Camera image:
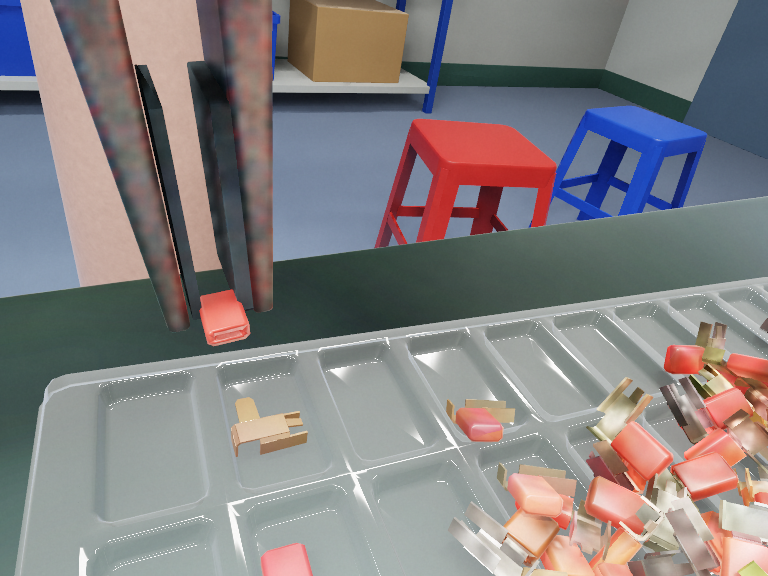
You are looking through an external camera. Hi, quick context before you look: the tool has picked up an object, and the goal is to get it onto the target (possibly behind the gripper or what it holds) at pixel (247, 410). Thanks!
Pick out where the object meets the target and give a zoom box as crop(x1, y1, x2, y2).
crop(120, 280, 320, 480)
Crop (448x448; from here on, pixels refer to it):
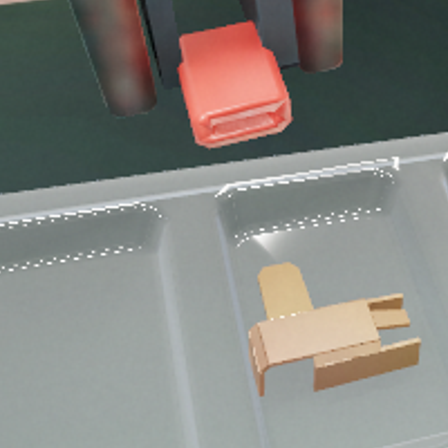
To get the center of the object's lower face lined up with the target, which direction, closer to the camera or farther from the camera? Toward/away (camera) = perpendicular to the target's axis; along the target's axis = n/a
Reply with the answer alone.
farther
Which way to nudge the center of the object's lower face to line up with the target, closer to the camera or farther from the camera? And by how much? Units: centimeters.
0.09 cm farther
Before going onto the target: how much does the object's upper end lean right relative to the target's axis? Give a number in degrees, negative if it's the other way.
-6
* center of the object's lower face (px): [233, 99]
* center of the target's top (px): [284, 291]
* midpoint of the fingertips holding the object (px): [207, 13]
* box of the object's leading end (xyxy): [176, 51, 293, 153]
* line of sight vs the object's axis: 48°
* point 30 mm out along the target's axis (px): [285, 57]
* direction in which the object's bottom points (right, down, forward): [-0.06, 0.78, 0.62]
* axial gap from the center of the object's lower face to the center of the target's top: 2.61 cm
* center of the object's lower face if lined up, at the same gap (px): [285, 92]
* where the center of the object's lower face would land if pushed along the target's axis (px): [239, 301]
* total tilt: 6°
